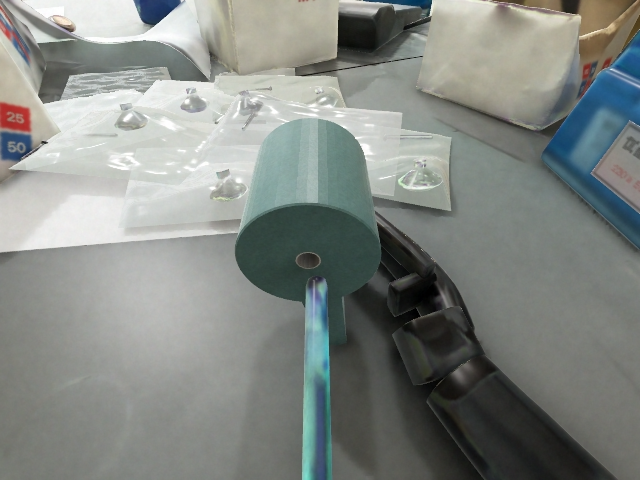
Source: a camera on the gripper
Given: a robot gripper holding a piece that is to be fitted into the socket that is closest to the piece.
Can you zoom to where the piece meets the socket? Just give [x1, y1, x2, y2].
[240, 210, 380, 350]
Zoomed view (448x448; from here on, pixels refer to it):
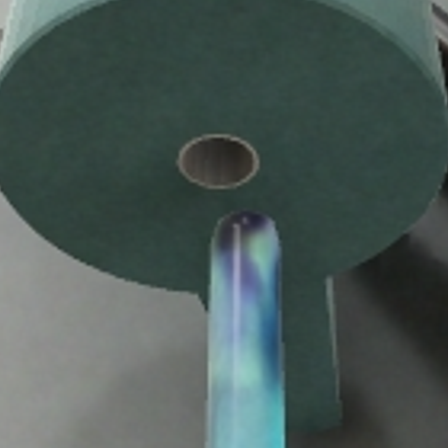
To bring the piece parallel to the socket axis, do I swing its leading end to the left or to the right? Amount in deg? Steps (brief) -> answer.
Leading end at (245,224)
20 mm back along its center line: (245,404)
If it were straight, that would be at (243,393)
The difference has a component of 2.5 px to the right
At about 10.64 px/mm, that's 2.5 / 10.64 = 0.2 mm
Its rear end leans asin(0.2 / 20) = 1° that way, so its leading end points to the left
Answer: 1° right
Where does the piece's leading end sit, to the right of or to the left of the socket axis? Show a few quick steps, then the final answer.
Leading end at (245,224), socket at (218,162)
Gap along the axis ≈ 9.1 mm
Pushed straight in, it lands at (245,160)
Its miss has a component of 27.3 px to the right
Scale that way ≈ 8.92 px/mm
Offset = 27.3 / 8.92 = 3.1 mm
Answer: Right
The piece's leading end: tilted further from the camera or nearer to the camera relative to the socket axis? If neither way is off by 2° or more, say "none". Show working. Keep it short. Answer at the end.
Leading end at (245,224)
20 mm back along its center line: (245,404)
If it were straight, that would be at (243,393)
The difference has a component of 11.5 px further from the camera
At about 5.46 px/mm, that's 11.5 / 5.46 = 2.1 mm
Its rear end leans asin(2.1 / 20) = 6° that way, so its leading end points nearer to the camera
Answer: Nearer
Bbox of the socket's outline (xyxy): [181, 137, 255, 186]
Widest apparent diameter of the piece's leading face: 65 px
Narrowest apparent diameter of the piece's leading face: 35 px
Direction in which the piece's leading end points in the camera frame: [-0.01, -0.78, 0.63]
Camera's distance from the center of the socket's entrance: 12.4 cm
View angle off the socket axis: 48°
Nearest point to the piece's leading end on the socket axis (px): (216,226)
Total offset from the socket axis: 3.1 mm
